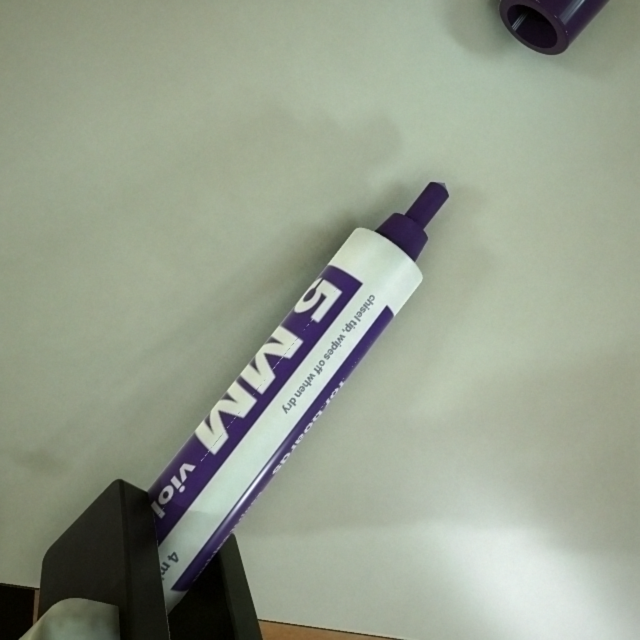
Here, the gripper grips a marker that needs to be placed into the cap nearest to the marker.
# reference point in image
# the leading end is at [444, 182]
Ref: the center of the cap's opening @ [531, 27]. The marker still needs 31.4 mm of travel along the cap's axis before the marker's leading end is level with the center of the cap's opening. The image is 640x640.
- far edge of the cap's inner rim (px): [523, 39]
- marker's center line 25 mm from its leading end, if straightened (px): [369, 279]
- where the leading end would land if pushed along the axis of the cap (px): [543, 54]
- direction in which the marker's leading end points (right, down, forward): [0.61, -0.78, 0.11]
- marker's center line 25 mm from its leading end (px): [371, 277]
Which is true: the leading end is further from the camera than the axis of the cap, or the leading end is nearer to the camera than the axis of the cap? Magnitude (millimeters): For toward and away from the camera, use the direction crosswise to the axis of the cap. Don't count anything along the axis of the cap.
6 mm further
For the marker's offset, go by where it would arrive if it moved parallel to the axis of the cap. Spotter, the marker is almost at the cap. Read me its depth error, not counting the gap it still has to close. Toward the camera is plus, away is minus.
-6 mm
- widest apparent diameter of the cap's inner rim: 59 px
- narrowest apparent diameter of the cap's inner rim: 31 px
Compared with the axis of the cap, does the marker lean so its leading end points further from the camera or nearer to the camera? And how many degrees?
13° further
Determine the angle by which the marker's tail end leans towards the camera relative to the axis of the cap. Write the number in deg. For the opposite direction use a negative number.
13
